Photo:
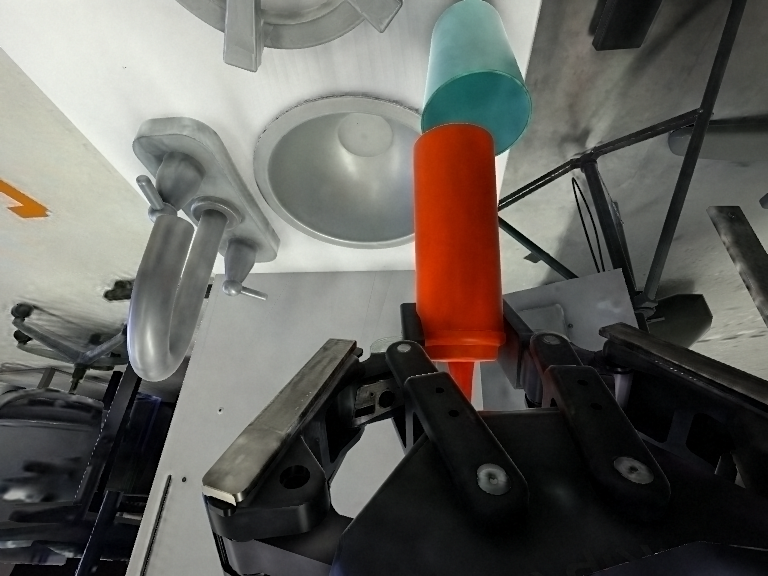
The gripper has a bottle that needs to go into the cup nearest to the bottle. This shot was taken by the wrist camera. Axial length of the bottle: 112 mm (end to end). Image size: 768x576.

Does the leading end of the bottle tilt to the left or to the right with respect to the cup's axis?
Right

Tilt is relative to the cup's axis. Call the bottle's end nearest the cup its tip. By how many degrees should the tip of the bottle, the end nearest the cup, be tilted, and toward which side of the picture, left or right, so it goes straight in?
1.8° to the left

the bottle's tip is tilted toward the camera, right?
yes

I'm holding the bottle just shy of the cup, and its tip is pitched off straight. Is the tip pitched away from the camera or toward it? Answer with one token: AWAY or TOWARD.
TOWARD

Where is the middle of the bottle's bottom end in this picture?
x=452, y=146

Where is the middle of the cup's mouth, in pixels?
x=474, y=122

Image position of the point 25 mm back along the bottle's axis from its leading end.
x=454, y=199

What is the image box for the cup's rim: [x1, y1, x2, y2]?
[423, 72, 529, 161]

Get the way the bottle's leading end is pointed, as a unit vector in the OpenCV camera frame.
[0.00, -0.98, 0.21]

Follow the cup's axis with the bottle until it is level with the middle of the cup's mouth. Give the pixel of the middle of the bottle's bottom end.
x=451, y=125

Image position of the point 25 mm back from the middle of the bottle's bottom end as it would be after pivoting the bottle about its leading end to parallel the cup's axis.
x=455, y=189
